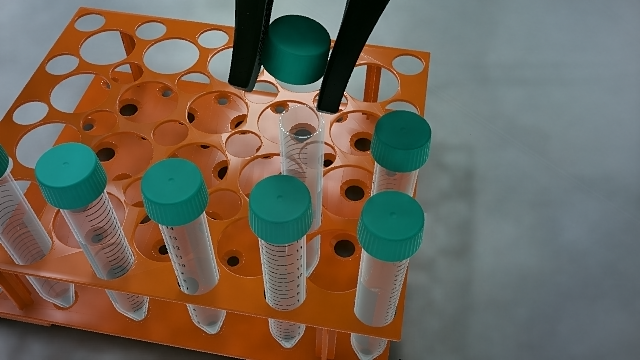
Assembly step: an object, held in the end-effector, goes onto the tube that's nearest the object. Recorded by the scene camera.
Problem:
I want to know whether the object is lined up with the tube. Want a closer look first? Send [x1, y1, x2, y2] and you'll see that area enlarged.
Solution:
[200, 30, 360, 190]
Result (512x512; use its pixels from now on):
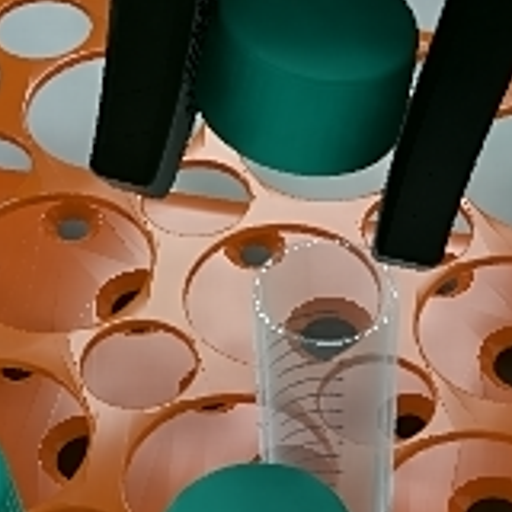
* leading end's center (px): [299, 102]
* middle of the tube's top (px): [325, 291]
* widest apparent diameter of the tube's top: 148 px
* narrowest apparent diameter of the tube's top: 108 px
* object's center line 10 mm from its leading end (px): [317, 24]
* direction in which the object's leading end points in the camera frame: [-0.21, 0.59, 0.78]
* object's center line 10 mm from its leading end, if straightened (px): [297, 22]
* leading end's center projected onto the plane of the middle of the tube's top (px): [303, 288]

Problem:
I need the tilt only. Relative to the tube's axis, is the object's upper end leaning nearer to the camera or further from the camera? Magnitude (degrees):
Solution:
nearer, 0.9°

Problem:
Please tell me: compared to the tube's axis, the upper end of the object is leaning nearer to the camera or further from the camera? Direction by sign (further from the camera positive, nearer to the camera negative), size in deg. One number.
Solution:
-0.9

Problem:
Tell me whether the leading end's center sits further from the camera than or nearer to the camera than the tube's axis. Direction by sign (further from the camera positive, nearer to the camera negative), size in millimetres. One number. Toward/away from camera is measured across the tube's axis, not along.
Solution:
0.6

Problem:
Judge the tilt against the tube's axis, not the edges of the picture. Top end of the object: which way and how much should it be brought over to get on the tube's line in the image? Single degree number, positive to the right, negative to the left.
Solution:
-10.8°

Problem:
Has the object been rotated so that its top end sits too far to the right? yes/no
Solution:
yes
